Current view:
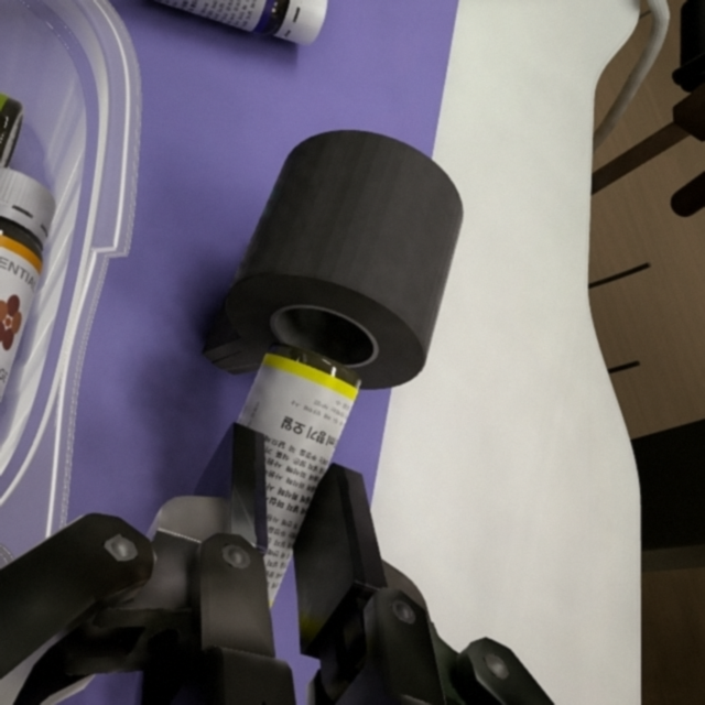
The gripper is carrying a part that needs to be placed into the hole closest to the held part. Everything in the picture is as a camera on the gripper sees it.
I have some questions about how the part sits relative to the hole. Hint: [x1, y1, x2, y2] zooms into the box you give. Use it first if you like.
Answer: [110, 240, 410, 540]
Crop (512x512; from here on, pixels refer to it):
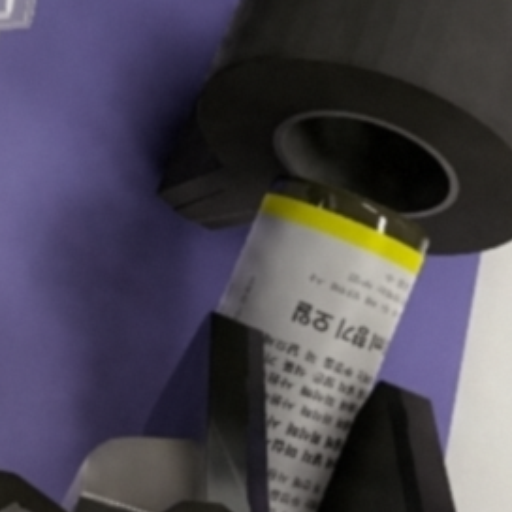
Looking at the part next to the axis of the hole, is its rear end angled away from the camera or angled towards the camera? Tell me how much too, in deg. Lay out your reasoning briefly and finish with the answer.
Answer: If it were straight, the part would be seen about 63° from end-on
It's seen about 83° from end-on
Its rear end leans 83 - 63 = 20° away from the camera, so its leading end points towards the camera
Final answer: away, 20°
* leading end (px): (354, 203)
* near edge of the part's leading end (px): (356, 192)
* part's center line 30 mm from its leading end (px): (273, 403)
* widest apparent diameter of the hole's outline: 176 px
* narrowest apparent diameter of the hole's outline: 84 px
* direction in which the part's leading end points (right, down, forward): [0.37, -0.92, 0.14]
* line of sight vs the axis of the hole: 62°
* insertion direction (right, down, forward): [0.27, -0.84, 0.47]
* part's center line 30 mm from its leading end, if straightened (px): (287, 397)
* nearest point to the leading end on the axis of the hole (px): (352, 203)
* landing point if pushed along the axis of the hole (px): (366, 167)
